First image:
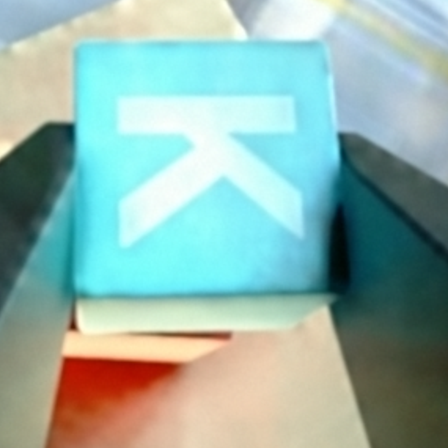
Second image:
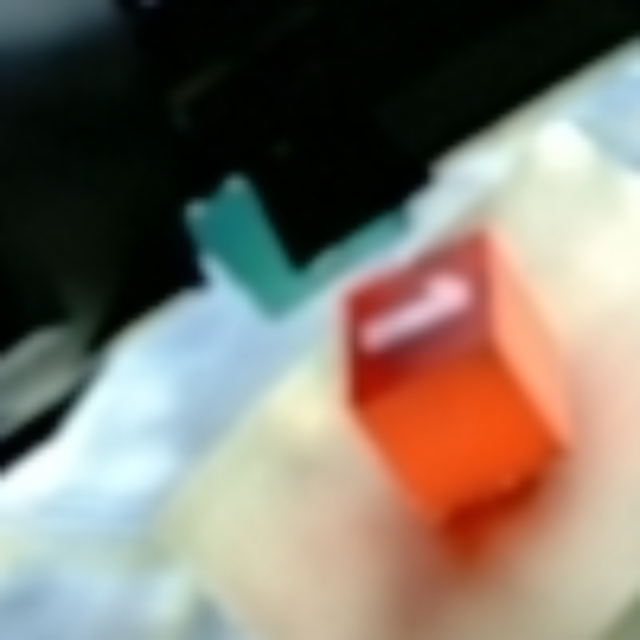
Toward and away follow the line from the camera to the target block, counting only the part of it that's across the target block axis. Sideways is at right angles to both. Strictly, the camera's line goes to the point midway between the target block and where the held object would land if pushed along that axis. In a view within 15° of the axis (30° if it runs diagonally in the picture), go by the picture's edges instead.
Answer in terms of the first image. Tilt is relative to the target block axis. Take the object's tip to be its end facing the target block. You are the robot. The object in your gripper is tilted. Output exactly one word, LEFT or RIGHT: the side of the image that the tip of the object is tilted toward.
RIGHT
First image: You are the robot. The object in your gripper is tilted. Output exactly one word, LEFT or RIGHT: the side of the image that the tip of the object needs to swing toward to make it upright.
LEFT
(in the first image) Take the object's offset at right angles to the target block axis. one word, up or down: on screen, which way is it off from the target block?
down
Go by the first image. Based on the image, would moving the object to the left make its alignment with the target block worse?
Yes
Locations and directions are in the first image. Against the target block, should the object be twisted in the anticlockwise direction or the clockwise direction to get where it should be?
clockwise
